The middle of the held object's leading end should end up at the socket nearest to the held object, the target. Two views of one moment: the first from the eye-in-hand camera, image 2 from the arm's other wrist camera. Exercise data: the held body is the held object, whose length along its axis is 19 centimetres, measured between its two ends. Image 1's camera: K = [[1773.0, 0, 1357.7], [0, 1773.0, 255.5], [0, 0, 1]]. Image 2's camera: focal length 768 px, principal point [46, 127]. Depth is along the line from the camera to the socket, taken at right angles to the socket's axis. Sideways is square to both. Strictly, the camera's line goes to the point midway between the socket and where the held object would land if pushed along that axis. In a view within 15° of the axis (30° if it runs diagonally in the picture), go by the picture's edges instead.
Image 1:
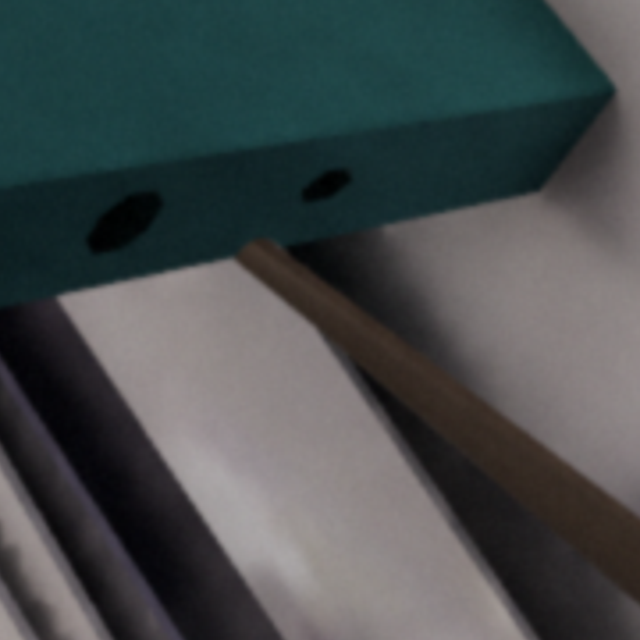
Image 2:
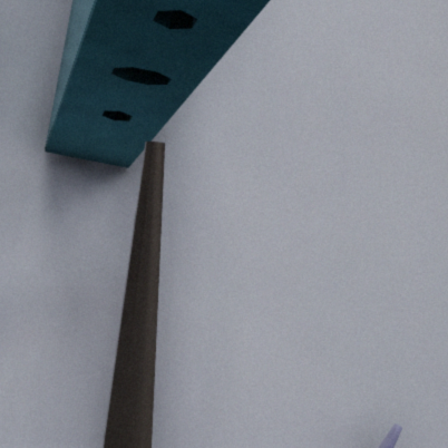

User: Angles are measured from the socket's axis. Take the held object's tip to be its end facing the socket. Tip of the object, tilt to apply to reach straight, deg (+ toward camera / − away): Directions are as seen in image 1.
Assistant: -3°
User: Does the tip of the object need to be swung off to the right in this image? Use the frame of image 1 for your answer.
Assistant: Yes.
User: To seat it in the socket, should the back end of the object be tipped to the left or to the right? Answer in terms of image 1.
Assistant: left
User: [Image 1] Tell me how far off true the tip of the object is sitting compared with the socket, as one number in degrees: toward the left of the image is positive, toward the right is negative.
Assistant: 12°
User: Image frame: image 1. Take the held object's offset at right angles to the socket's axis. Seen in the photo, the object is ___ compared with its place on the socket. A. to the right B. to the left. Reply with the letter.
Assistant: A
